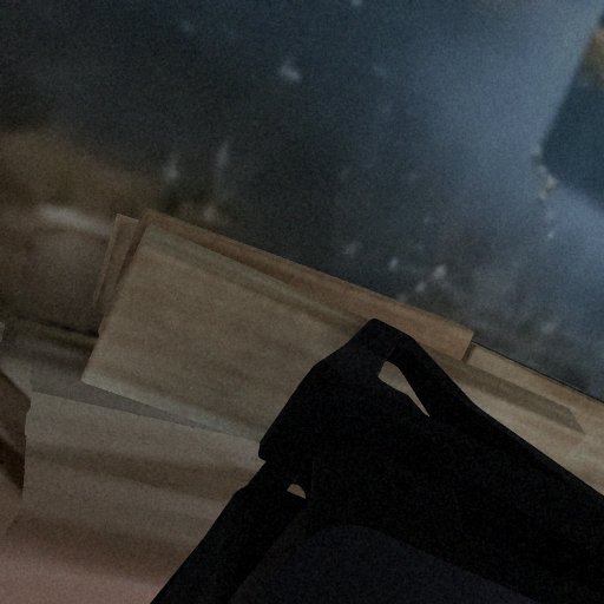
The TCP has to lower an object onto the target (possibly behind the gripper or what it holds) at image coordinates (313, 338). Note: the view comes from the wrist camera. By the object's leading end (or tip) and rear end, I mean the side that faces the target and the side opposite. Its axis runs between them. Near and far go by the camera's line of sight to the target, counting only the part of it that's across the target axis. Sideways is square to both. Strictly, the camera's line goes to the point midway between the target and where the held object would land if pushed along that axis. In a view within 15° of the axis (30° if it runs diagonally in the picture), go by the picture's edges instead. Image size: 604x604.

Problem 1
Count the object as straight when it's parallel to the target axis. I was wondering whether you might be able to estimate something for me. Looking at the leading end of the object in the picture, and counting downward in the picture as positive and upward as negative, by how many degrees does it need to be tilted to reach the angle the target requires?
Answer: +22°
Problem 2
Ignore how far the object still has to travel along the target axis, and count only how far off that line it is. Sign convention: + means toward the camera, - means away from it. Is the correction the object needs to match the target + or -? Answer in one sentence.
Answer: The correction is -.
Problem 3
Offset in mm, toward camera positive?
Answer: 6.3 mm
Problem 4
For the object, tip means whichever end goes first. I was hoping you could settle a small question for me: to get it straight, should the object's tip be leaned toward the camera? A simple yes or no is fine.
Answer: Yes
